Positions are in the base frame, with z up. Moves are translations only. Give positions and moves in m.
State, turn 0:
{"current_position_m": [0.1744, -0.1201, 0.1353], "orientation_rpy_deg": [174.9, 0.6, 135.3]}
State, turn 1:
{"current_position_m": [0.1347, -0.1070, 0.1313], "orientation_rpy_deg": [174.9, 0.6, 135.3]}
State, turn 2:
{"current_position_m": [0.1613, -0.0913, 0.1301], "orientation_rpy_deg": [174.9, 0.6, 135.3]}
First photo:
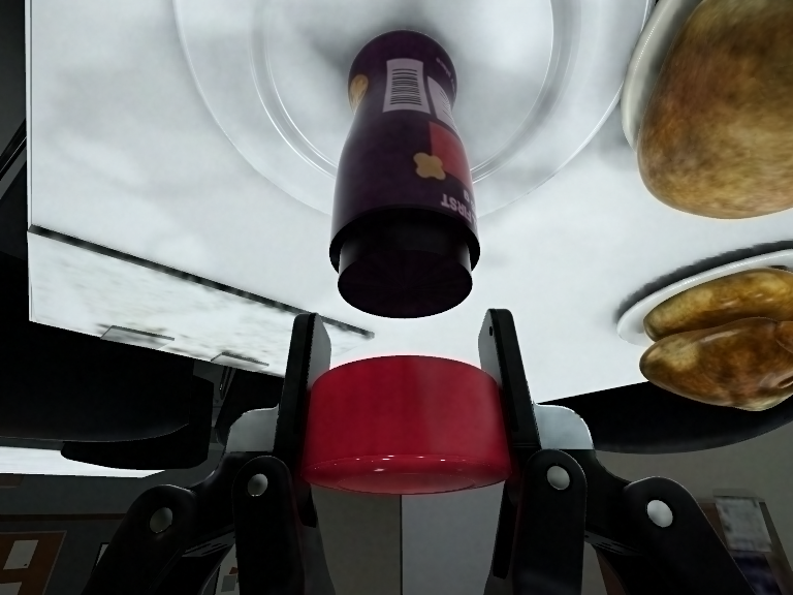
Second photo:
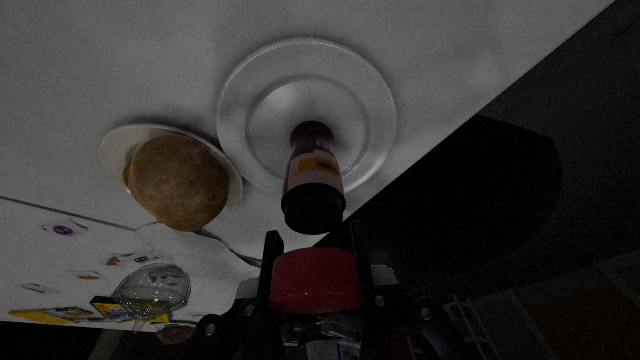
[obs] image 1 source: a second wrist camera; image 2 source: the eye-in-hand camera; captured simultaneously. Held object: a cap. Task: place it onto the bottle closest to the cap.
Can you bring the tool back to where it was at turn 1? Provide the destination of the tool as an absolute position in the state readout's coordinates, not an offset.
[0.1347, -0.1070, 0.1313]
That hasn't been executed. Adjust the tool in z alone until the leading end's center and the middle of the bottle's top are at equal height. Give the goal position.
[0.1613, -0.0913, 0.0971]
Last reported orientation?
[174.9, 0.6, 135.3]
